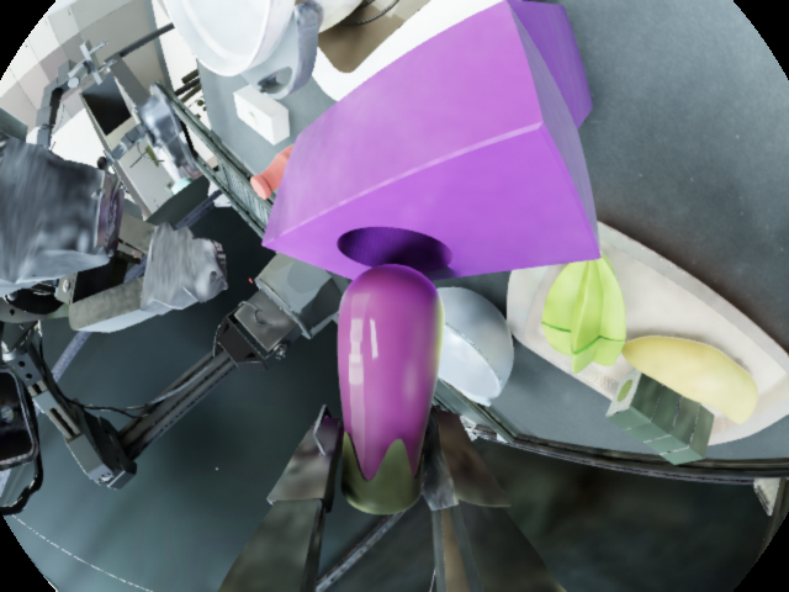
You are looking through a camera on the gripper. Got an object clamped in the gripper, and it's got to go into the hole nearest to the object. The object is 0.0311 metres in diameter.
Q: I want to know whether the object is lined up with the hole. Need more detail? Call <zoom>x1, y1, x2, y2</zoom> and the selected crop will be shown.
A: <zoom>230, 172, 650, 592</zoom>
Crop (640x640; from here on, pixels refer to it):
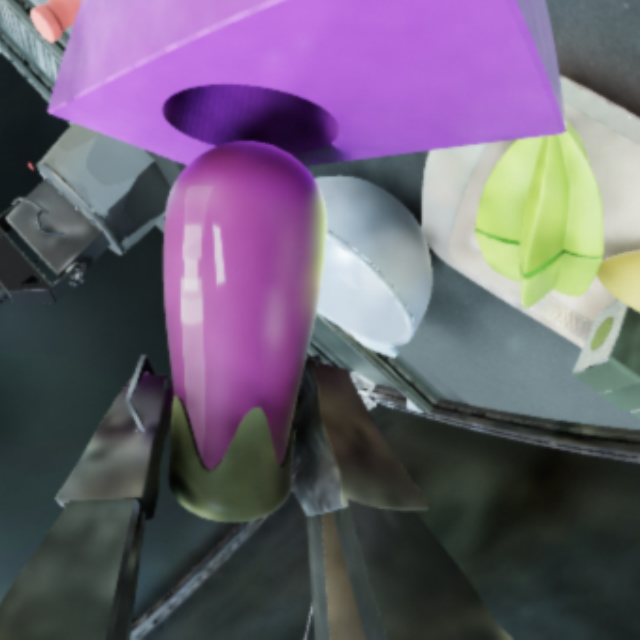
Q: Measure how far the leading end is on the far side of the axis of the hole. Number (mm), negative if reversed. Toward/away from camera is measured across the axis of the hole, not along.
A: 4.4
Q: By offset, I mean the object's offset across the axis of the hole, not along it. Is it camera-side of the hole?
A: No.
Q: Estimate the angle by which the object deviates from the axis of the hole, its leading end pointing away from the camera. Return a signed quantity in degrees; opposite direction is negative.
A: 0
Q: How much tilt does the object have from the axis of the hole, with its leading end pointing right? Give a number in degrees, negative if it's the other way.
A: -4
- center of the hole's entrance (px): x=250, y=124
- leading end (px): x=250, y=145
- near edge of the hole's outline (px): x=255, y=86
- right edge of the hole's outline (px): x=337, y=137
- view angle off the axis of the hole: 69 degrees
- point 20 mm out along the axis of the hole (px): x=236, y=225
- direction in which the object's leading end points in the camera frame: [0.06, -0.97, 0.24]
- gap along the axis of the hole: 2.8 mm
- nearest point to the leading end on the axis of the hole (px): x=248, y=137
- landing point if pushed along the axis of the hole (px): x=252, y=132
